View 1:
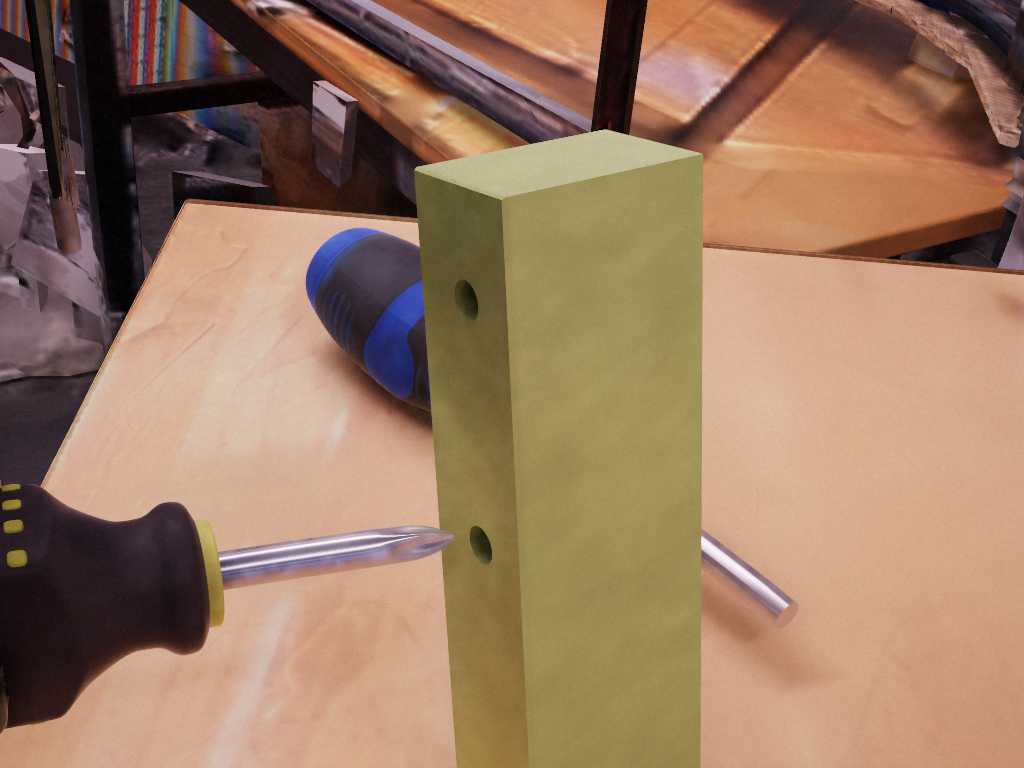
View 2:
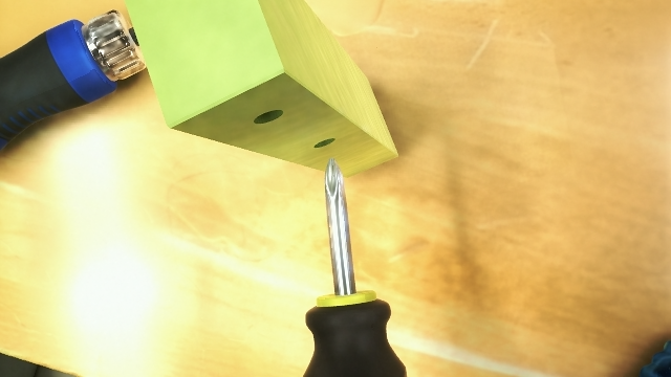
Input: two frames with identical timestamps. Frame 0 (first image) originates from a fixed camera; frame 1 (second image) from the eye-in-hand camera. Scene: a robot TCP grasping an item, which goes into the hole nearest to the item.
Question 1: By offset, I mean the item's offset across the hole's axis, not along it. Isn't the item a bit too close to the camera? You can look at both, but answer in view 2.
Yes
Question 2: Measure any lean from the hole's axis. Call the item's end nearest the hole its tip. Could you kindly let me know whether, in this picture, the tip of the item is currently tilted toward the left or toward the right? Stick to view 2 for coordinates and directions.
The tip is tilted toward the right.
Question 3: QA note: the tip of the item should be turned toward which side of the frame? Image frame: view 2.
Left
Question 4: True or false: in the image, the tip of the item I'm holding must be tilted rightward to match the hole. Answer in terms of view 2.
False
